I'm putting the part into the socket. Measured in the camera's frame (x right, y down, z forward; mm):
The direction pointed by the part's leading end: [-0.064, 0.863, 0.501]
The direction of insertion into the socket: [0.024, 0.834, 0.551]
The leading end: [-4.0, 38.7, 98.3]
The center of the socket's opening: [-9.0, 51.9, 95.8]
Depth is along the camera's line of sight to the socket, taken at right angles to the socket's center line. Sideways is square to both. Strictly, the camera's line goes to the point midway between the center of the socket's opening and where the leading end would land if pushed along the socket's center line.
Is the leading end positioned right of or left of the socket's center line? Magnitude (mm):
Right, 6.6 mm
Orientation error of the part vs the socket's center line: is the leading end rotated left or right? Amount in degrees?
Left, 5.5 degrees
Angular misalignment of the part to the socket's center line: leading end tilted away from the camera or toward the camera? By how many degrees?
Toward, 2.5 degrees
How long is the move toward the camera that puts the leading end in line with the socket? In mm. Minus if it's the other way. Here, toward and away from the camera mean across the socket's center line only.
8.5
